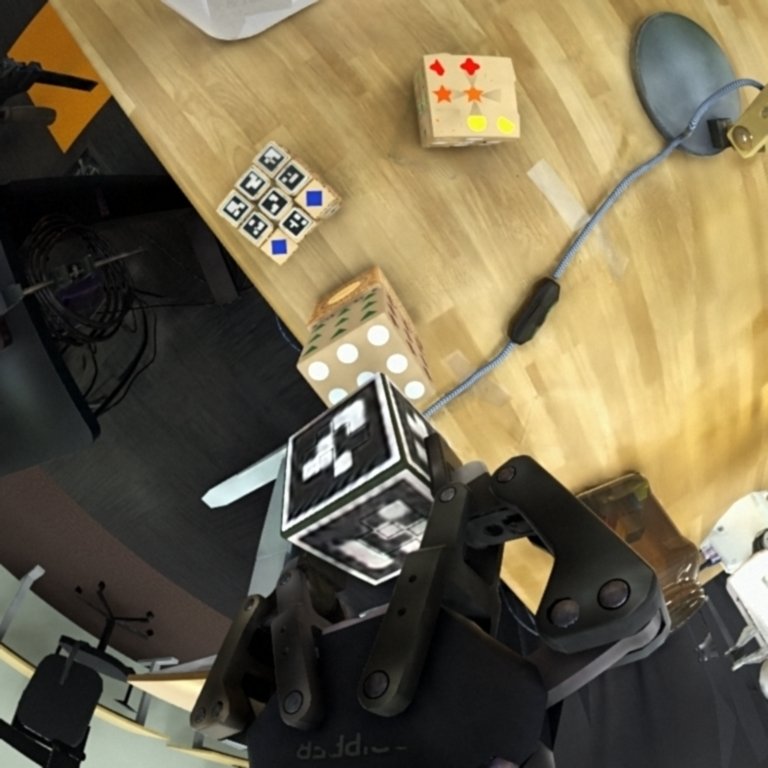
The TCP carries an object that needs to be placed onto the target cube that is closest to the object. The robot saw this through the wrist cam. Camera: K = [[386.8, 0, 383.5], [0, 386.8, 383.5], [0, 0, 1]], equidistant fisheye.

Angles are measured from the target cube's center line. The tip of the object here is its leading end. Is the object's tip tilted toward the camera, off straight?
Yes.

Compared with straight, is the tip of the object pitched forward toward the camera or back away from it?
The tip is pitched forward toward the camera.

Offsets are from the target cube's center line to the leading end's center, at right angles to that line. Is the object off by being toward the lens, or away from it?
Away from the lens, 12.3 mm.

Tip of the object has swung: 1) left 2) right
1

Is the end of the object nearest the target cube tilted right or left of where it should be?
left

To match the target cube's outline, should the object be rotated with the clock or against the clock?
with

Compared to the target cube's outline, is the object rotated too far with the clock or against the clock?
against
